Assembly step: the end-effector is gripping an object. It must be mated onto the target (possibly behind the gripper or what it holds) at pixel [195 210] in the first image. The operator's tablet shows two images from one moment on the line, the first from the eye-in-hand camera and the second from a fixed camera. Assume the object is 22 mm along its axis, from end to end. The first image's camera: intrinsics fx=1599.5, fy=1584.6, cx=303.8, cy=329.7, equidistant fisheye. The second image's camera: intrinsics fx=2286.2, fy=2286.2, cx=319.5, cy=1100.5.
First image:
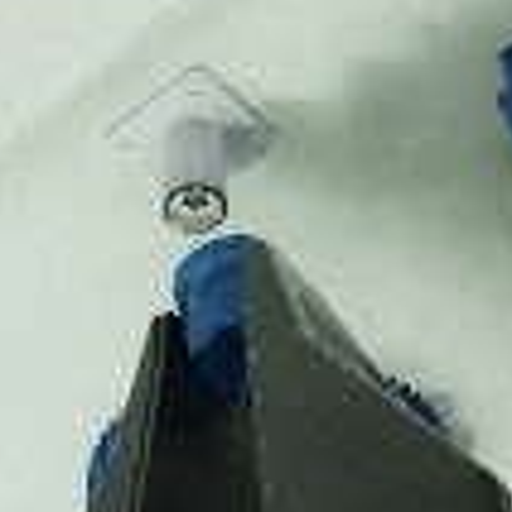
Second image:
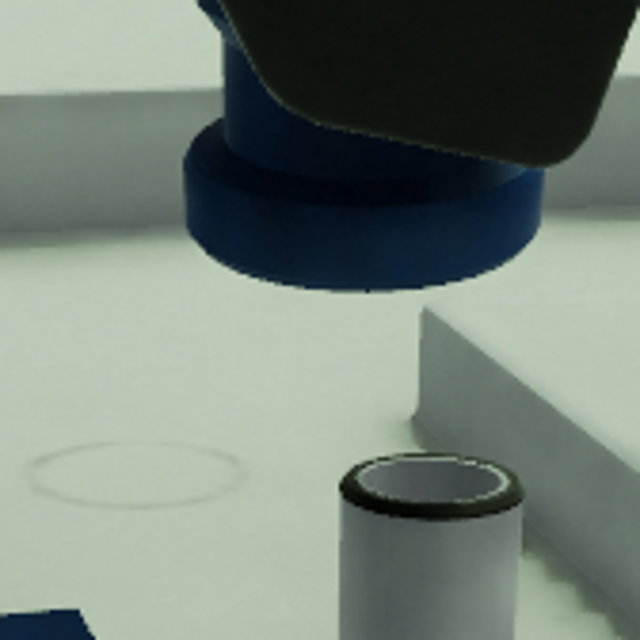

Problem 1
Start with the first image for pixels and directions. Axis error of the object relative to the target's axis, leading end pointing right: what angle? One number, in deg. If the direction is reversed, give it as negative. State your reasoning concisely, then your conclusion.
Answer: Leading end at (230, 278)
10 mm back along its center line: (243, 330)
If it were straight, that would be at (233, 334)
The difference has a component of 10.6 px right
At about 8.35 px/mm, that's 10.6 / 8.35 = 1.3 mm
Its back end leans asin(1.3 / 10) = 7° that way, so its leading end points left
So: -7
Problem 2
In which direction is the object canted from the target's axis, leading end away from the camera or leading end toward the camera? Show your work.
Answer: If it were straight, the object would be seen about 43° from end-on
It's seen about 41° from end-on
Its back end leans 43 - 41 = 2° toward the camera, so its leading end points away from the camera
So: away
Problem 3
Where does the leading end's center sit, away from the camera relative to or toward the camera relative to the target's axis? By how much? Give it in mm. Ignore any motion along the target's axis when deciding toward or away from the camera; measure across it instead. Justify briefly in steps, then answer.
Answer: The first image: leading end at (230, 278), target at (195, 210)
The second image: leading end at (362, 230), target at (432, 478)
Let g be the gap along the axis, d the offset away from the first image's camera, and s the offset to the right in the first image
s ≈ 4.0 mm
In the first image it looks 8.6 mm out along the axis: 0.64 g + 0.77 d - 0.01 s = 8.6
In the second image it looks 9.8 mm out along the axis: 0.96 g + 0.11 d - 0.27 s = 9.8
Solving: g = 11.1 mm, d = 2.0 mm
So: away, 2.0 mm
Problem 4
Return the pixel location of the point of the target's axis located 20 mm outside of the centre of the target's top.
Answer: (198, 317)
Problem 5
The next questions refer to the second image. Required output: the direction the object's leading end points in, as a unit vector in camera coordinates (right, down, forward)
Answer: [0.00, 0.77, 0.64]
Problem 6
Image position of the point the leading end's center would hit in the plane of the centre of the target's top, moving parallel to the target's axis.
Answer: (357, 496)
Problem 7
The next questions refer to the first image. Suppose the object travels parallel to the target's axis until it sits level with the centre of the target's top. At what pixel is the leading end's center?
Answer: (226, 220)
